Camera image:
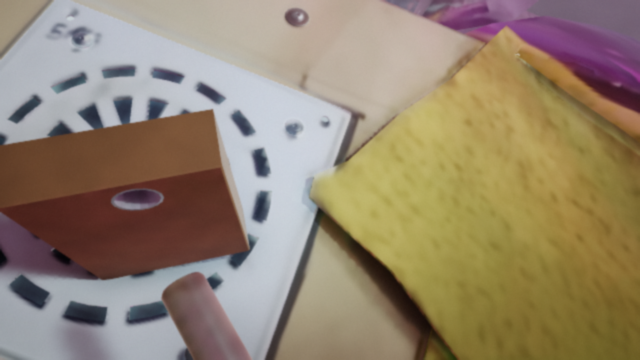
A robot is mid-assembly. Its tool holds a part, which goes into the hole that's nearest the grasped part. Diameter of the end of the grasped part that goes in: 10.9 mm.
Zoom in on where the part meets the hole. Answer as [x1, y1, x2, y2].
[50, 70, 340, 360]
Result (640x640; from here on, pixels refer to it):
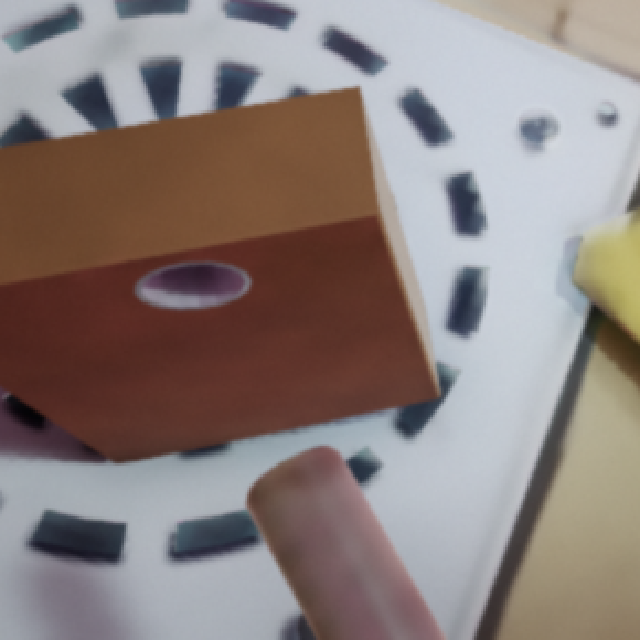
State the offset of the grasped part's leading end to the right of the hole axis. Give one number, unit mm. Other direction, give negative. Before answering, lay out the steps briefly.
Leading end at (289, 471), hole at (194, 286)
Gap along the axis ≈ 26.4 mm
Pushed straight in, it lands at (266, 255)
Its miss has a component of 74.7 px right
Scale that way ≈ 8.8 px/mm
Offset = 74.7 / 8.8 = 8.5 mm
=> 8.5
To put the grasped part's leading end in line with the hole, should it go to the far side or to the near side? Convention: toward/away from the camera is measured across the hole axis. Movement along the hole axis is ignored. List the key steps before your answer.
Leading end at (289, 471), hole at (194, 286)
Gap along the axis ≈ 26.4 mm
Pushed straight in, it lands at (266, 255)
Its miss has a component of 24.5 px to the near side
Scale that way ≈ 3.68 px/mm
Offset = 24.5 / 3.68 = 6.7 mm
=> Far side
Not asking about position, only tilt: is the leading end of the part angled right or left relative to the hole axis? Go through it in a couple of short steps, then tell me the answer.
Leading end at (289, 471)
10 mm back along its center line: (333, 551)
If it were straight, that would be at (299, 563)
The difference has a component of 35.4 px right
At about 9.88 px/mm, that's 35.4 / 9.88 = 3.6 mm
Its tail end leans asin(3.6 / 10) = 21° that way, so its leading end points left
=> Left
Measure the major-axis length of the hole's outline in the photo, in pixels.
102
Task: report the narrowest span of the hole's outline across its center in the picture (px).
41
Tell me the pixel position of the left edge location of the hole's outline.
(141, 291)
